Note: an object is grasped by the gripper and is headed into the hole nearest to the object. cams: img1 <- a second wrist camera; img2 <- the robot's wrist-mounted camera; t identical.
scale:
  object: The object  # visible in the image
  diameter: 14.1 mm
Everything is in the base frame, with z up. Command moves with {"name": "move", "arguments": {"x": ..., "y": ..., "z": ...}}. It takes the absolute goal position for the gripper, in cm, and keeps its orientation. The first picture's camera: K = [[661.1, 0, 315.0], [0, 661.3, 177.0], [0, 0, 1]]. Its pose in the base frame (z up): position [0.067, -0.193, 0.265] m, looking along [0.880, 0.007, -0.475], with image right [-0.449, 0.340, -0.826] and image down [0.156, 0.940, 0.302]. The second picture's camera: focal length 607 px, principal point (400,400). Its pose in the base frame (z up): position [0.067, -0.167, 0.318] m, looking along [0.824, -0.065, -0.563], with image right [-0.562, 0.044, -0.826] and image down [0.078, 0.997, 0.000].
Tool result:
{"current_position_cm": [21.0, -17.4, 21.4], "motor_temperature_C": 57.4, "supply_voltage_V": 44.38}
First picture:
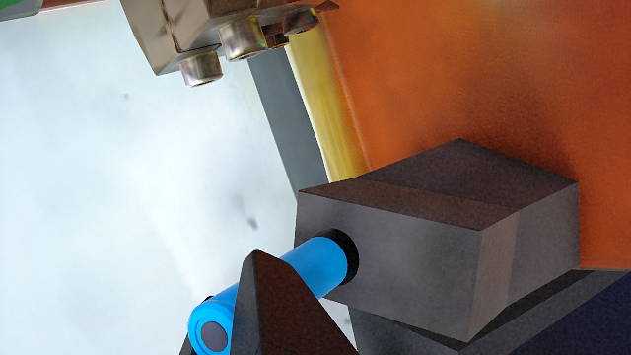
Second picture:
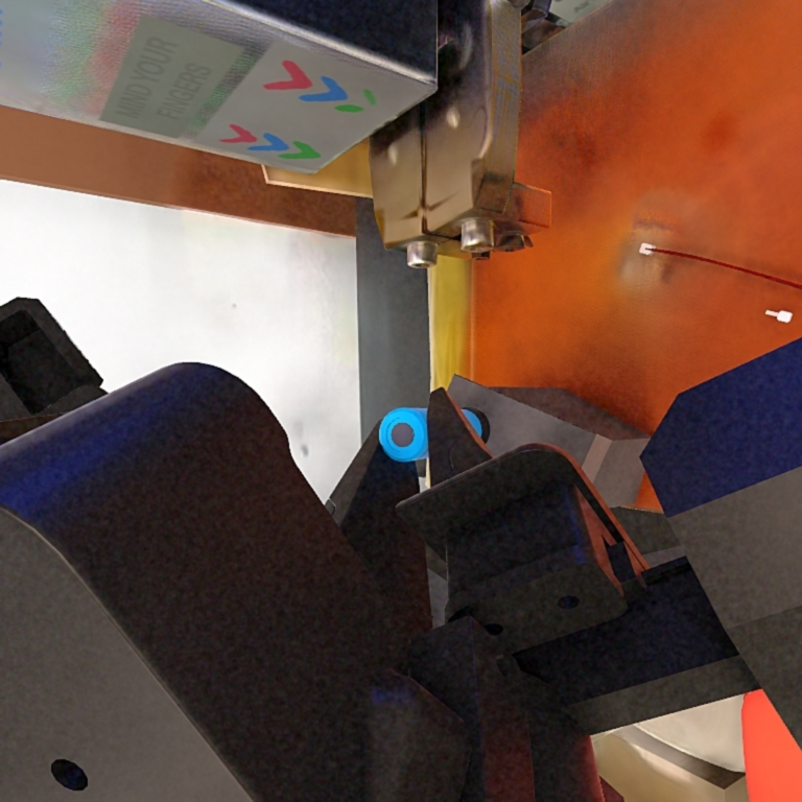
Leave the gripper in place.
{"name": "move", "arguments": {"x": 21.0, "y": -17.4, "z": 21.4}}

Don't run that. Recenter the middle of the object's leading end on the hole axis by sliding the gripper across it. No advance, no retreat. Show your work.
Now at [21.0, -17.4, 21.4]
Move by [-0.1, 0.0, 0.0]
x: 21.0 - 0.1 = 20.9
y: -17.4 + 0.0 = -17.4
z: 21.4 + 0.0 = 21.4
Answer: {"name": "move", "arguments": {"x": 20.9, "y": -17.4, "z": 21.4}}
